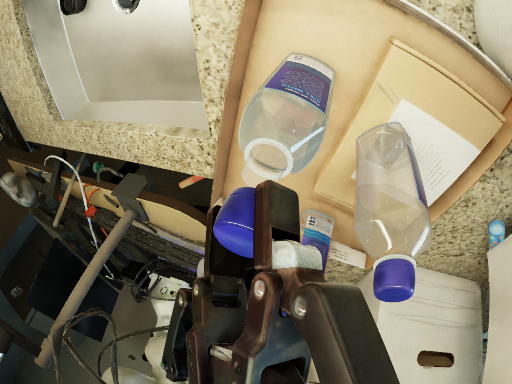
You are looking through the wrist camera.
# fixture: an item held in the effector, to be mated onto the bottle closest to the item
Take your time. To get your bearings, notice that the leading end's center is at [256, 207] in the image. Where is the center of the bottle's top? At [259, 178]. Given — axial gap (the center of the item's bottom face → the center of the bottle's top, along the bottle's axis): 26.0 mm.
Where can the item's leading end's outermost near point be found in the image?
[264, 189]

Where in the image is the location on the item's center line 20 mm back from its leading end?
[242, 239]

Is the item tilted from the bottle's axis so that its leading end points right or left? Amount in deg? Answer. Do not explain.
right, 0.4°

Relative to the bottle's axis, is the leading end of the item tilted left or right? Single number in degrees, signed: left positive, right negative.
-0.4

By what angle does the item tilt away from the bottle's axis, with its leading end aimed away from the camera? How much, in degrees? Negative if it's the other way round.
-0.5

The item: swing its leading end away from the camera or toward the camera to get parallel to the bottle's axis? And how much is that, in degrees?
away, 0.5°

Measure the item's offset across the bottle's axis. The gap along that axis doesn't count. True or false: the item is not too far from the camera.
True

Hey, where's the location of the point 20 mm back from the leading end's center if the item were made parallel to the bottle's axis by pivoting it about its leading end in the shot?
[242, 239]

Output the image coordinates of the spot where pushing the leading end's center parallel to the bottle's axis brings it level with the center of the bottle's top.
[270, 174]
